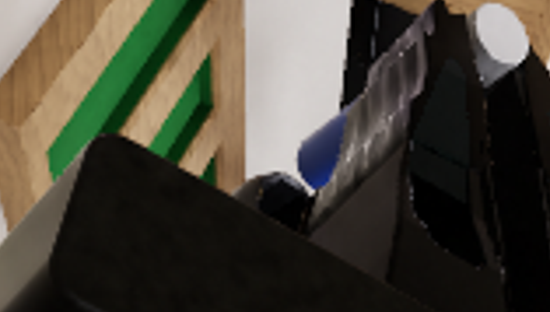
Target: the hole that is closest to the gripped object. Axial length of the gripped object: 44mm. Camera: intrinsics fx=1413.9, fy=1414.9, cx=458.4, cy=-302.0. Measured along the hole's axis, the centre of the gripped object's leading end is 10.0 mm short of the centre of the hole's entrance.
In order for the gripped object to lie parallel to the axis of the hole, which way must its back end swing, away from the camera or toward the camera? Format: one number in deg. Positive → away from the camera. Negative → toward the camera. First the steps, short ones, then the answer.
Leading end at [318, 166]
30 mm back along its center line: [438, 78]
If it were straight, that would be at [459, 69]
The difference has a component of 20.1 px toward the camera
At about 4.23 px/mm, that's 20.1 / 4.23 = 4.8 mm
Its back end leans asin(4.8 / 30) = 9° that way, so its leading end points away from the camera
Answer: 9
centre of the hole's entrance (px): [287, 211]
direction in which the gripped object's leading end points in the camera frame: [-0.60, 0.58, 0.56]
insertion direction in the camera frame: [-0.69, 0.58, 0.43]
